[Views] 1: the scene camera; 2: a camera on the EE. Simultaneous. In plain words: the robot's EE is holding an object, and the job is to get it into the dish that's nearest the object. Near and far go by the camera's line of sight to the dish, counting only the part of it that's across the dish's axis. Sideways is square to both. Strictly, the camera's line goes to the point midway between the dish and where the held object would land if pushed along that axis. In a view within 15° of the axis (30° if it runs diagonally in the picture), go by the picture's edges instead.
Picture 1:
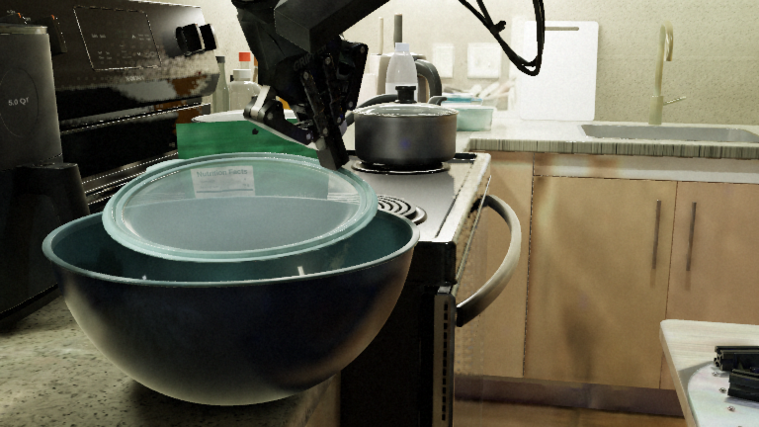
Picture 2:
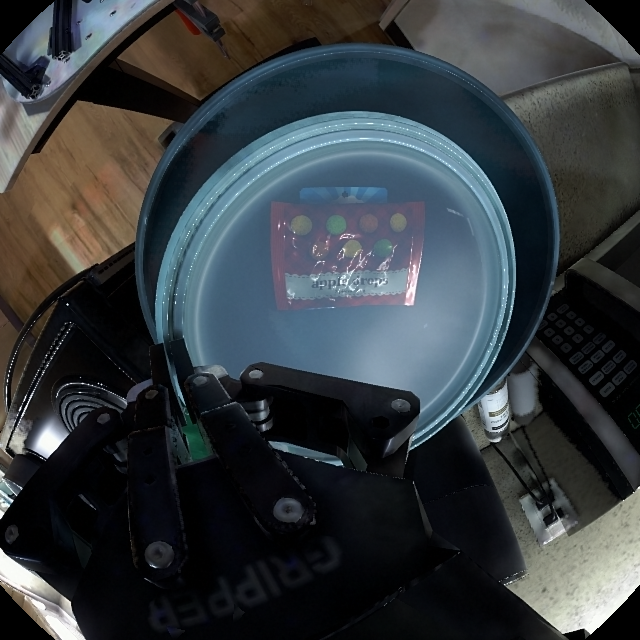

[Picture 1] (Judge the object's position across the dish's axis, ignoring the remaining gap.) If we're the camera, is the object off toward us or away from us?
away from us

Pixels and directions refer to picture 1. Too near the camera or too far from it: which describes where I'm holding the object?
Too far from it.

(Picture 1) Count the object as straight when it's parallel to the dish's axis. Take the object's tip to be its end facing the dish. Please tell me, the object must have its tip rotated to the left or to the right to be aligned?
To the left.

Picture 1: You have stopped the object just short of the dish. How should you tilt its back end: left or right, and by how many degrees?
Right, 2°

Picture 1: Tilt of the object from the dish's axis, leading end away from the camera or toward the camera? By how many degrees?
Away, 12 deg

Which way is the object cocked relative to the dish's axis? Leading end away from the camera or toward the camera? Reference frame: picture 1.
Away

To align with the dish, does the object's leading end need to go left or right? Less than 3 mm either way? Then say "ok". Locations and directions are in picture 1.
Left

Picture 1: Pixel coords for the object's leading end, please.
(242,207)

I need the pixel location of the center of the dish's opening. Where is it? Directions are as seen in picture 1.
(238,233)

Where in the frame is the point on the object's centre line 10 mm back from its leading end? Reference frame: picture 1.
(241,196)

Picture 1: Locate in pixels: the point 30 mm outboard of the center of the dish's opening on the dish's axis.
(237,197)

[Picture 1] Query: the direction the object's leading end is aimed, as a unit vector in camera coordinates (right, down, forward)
[-0.01, 0.91, 0.41]

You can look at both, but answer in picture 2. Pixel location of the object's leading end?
(366,334)

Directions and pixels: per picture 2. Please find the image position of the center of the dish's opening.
(381,302)

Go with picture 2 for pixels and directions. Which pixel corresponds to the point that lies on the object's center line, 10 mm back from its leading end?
(373,342)

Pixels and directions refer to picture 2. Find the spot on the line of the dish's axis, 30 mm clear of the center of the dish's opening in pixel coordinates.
(397,329)

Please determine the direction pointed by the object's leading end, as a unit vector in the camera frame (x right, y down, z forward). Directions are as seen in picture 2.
[-0.23, -0.37, 0.90]

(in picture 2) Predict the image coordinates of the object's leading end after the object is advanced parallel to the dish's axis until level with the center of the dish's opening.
(359,318)

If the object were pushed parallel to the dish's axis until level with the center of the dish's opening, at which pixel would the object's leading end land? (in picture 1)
(243,228)

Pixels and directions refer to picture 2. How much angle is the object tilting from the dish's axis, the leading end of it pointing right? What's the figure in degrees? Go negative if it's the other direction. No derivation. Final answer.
-12

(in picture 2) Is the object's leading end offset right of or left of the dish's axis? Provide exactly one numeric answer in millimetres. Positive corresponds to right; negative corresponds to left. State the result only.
-16.3

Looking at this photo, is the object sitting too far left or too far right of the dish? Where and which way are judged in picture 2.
It's sitting too far left.
